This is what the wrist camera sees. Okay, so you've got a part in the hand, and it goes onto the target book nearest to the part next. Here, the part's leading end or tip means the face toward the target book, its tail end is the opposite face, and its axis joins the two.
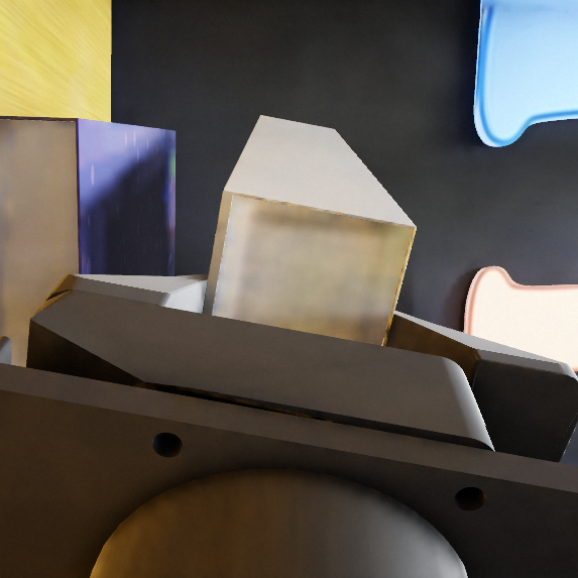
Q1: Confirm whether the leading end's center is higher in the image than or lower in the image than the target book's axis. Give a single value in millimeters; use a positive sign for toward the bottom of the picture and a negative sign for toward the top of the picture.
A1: -3.0

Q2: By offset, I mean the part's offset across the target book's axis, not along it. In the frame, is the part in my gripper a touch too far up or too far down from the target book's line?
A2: up

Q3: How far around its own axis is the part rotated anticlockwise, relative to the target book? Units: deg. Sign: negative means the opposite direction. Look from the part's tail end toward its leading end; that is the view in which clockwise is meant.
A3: 6

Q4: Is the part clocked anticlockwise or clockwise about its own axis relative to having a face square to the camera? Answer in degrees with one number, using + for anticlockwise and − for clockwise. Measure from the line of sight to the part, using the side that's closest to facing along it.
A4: 22

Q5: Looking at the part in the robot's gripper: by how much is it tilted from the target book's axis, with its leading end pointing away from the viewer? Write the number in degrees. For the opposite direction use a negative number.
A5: 1

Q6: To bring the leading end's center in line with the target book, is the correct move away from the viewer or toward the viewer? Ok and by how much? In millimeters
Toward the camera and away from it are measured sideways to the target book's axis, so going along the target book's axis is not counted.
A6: Unclear from this view: somewhere between 11.0 mm toward and 6.0 mm away. I'd look again from closer, or from another side.

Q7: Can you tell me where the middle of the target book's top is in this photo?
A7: [149, 331]

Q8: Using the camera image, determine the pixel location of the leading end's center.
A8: [215, 326]

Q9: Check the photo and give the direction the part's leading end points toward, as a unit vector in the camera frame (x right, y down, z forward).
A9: [-0.98, -0.19, -0.01]

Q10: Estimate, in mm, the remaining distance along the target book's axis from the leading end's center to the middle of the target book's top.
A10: 29.7 mm

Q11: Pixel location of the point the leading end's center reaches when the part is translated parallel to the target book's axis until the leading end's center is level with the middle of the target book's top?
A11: [149, 324]

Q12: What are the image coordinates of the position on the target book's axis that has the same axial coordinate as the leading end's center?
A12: [215, 332]
